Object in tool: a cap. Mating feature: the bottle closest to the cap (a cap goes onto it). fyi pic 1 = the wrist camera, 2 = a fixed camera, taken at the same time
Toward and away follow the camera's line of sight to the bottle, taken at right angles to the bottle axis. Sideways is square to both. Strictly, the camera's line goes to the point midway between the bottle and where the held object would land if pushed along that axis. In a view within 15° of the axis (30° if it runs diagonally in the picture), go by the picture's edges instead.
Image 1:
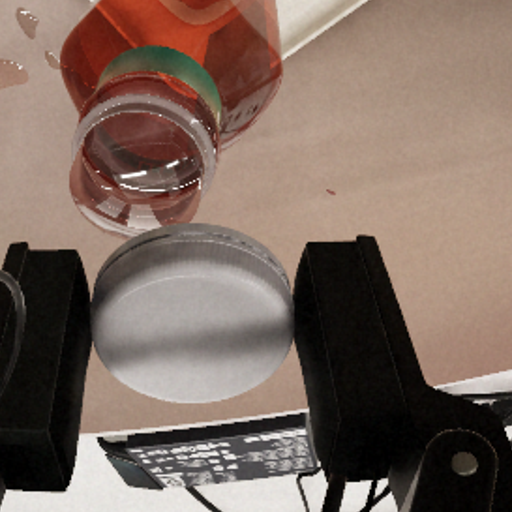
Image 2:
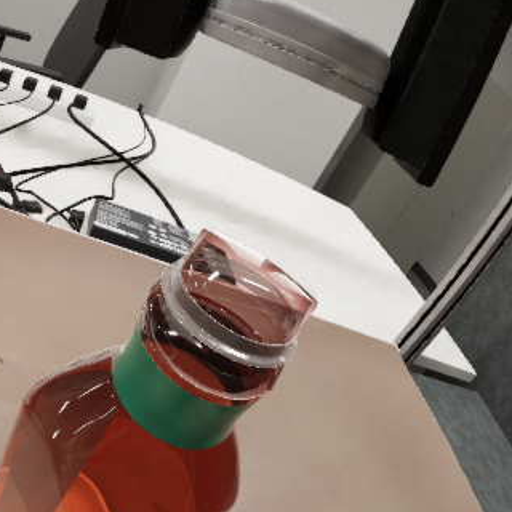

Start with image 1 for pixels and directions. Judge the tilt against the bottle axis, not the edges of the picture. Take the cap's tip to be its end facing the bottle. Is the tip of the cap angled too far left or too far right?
Too far left
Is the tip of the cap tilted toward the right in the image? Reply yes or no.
no
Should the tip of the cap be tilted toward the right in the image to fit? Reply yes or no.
yes
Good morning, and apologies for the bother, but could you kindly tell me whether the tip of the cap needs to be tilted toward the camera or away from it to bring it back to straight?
Toward
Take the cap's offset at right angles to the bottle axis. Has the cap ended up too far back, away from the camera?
No
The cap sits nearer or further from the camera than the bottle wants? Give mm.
Nearer, 8 mm.
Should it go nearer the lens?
No
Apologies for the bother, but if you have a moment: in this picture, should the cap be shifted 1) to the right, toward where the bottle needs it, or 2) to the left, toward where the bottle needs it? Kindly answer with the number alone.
2
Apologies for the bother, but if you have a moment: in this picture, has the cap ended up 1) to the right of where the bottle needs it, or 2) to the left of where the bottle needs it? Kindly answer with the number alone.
1
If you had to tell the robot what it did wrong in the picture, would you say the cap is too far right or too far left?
I'd say it's too far right.
